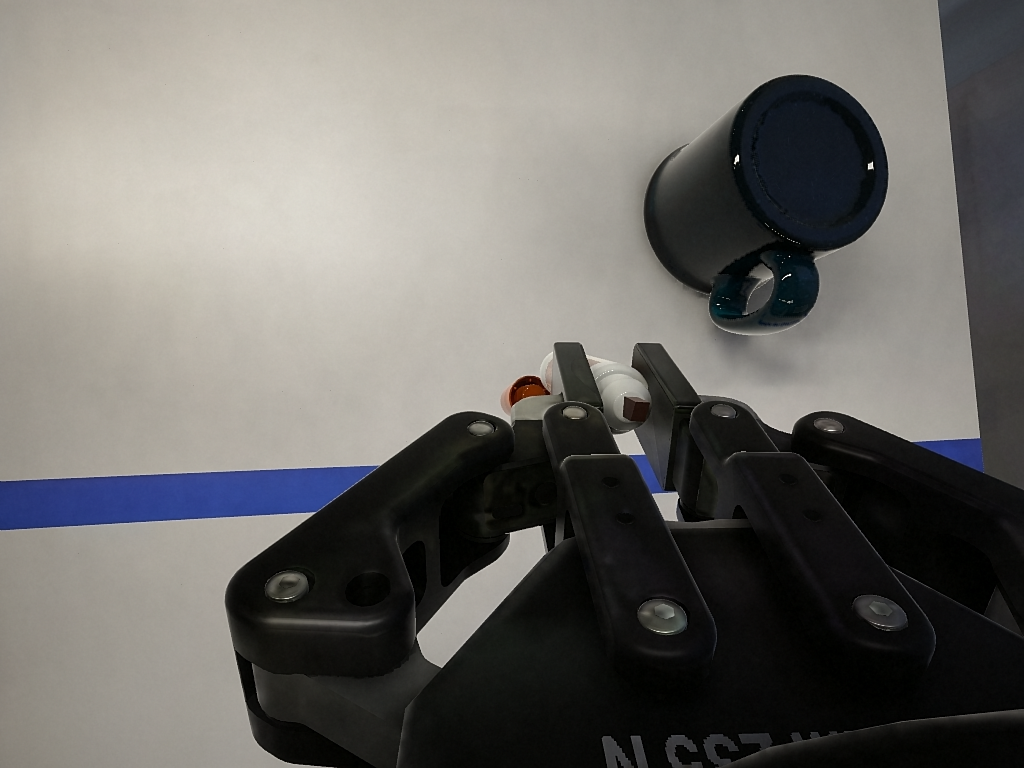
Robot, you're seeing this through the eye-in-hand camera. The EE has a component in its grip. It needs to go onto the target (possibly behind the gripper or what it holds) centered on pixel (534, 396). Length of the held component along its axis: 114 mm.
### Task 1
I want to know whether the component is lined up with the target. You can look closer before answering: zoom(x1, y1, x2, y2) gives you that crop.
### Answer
zoom(500, 340, 600, 440)
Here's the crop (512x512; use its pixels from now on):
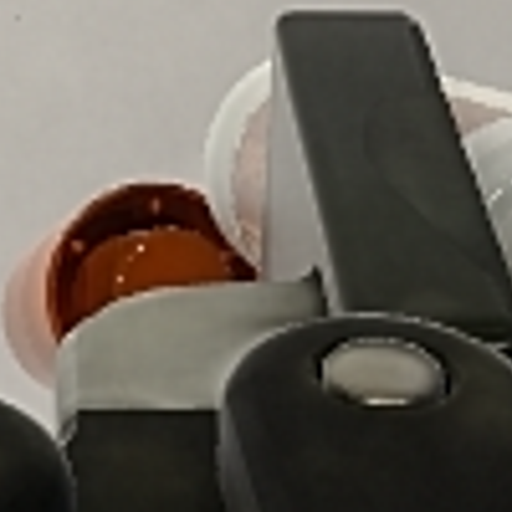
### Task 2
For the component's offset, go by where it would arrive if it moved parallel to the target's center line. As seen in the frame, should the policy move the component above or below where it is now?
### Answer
Below
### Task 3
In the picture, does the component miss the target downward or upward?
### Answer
It misses upward in the picture.
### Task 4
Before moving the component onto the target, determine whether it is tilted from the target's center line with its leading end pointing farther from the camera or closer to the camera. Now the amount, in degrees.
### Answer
12° farther
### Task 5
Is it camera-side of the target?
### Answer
No.
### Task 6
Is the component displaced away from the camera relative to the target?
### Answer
Yes
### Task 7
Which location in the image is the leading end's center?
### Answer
(321, 166)
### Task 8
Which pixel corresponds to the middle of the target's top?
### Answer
(175, 289)
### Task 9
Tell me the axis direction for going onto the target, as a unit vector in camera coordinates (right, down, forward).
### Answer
[-0.23, 0.09, 0.97]
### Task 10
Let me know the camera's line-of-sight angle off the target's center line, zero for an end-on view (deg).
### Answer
16
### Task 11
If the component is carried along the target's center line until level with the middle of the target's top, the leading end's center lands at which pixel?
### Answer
(246, 191)
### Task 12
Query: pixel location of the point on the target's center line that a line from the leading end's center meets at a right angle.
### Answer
(245, 271)
